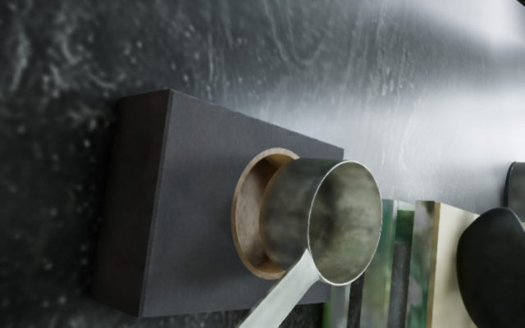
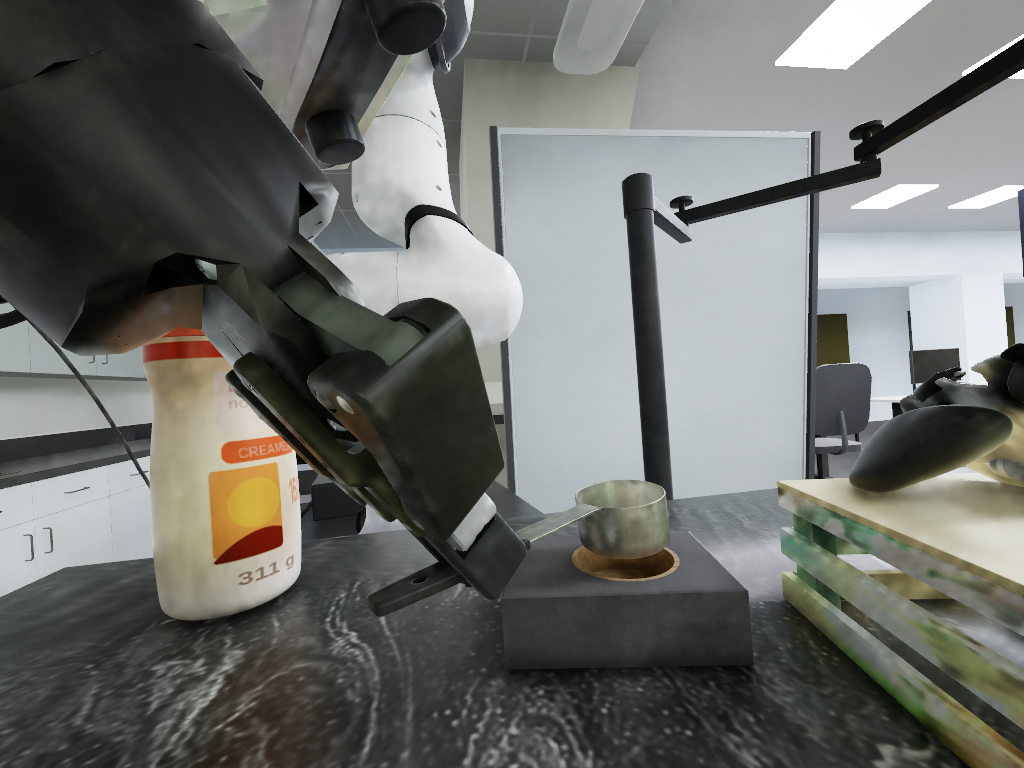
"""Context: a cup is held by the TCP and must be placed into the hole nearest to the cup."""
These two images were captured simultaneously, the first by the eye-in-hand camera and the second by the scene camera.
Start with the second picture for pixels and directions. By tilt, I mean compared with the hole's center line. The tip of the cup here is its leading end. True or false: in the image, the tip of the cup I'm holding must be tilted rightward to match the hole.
False

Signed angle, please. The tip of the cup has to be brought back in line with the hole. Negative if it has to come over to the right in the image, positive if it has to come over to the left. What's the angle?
2°

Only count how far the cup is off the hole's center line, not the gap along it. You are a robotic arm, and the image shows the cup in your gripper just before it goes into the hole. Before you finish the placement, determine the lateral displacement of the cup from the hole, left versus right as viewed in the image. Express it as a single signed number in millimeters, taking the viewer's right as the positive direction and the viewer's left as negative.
+0.8 mm

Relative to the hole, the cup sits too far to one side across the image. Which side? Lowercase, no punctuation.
right

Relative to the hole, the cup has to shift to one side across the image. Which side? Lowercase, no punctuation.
left

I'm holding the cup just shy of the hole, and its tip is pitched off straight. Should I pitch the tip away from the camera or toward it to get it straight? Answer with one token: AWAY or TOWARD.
TOWARD
